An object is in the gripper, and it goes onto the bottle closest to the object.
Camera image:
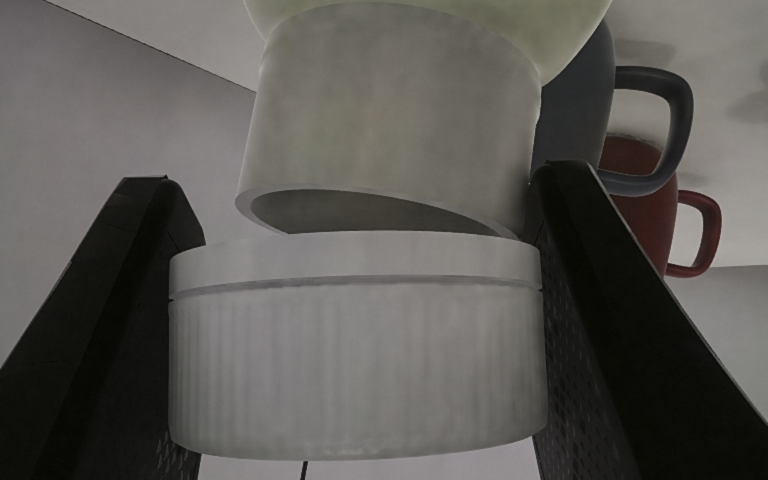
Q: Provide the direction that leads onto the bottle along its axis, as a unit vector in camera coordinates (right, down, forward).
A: [0.15, -0.96, 0.22]
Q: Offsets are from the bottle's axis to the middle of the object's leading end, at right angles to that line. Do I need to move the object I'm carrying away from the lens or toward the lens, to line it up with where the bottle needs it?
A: I need to move it away from the lens.
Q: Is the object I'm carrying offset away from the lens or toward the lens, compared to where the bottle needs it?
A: It's offset toward the lens.
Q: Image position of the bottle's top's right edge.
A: (517, 254)
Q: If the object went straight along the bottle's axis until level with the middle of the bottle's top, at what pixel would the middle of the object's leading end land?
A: (364, 221)
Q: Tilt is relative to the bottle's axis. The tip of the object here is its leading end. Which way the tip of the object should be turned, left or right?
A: It should be turned to the right.
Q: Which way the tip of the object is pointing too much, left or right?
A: It points too much to the left.
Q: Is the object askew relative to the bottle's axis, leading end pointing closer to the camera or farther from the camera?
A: Closer
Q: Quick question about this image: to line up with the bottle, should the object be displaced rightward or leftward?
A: It should be displaced rightward.
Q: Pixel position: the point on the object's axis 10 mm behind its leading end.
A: (359, 357)
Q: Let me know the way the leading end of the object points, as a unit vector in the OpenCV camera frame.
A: [-0.03, -0.98, 0.18]
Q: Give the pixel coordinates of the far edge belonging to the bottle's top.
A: (371, 257)
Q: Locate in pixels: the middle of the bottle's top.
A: (377, 231)
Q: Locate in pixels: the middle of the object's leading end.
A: (357, 264)
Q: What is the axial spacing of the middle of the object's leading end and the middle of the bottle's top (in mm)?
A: 5.0
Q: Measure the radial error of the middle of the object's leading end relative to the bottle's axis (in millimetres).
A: 4.2
